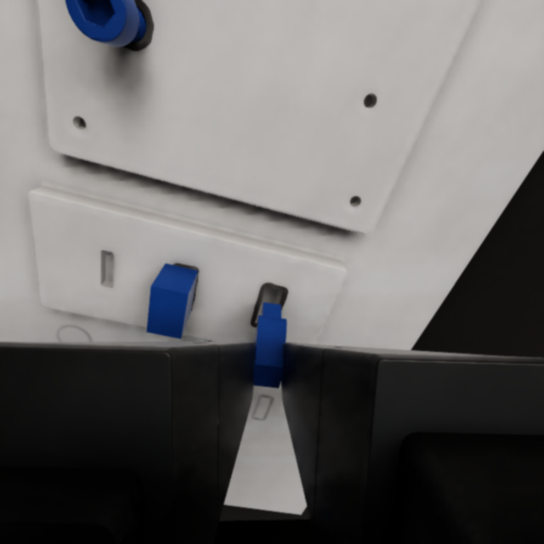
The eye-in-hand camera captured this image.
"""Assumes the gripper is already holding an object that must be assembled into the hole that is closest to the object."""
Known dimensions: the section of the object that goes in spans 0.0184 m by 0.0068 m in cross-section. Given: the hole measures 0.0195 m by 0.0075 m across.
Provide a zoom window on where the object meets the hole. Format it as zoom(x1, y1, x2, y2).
zoom(190, 240, 340, 390)
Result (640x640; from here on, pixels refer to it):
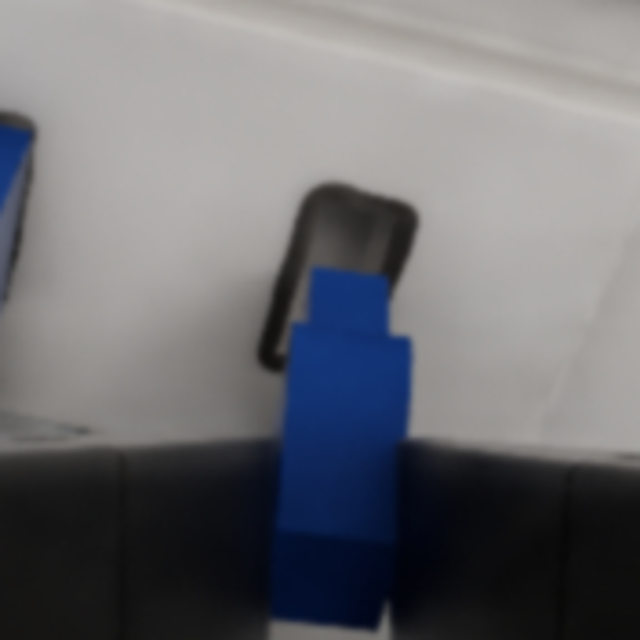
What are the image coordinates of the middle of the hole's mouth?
x=335, y=289
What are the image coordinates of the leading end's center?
x=332, y=351
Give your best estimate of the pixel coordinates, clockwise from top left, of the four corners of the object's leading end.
x=311, y=266, x=387, y=276, x=352, y=430, x=282, y=421
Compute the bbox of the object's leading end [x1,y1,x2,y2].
[282, 266, 387, 430]
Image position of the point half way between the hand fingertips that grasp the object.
x=343, y=482
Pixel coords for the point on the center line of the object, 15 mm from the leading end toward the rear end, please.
x=330, y=470
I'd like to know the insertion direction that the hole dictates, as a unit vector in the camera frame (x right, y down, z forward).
[0.00, -0.49, 0.87]
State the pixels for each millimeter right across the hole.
10.3
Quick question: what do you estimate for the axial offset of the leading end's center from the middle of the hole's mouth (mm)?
8.7
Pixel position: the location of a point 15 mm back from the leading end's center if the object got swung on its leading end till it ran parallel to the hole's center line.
x=331, y=467
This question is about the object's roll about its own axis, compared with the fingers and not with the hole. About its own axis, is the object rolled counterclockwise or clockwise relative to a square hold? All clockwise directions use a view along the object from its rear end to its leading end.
clockwise
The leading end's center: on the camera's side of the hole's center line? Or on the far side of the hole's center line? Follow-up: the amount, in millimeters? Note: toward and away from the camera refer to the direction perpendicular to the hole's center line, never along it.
0.6 mm to the far side
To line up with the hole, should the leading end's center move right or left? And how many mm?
0.2 mm right
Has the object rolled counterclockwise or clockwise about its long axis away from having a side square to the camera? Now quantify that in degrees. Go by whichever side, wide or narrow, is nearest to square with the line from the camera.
8 degrees clockwise
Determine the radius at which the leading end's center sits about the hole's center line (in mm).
0.6
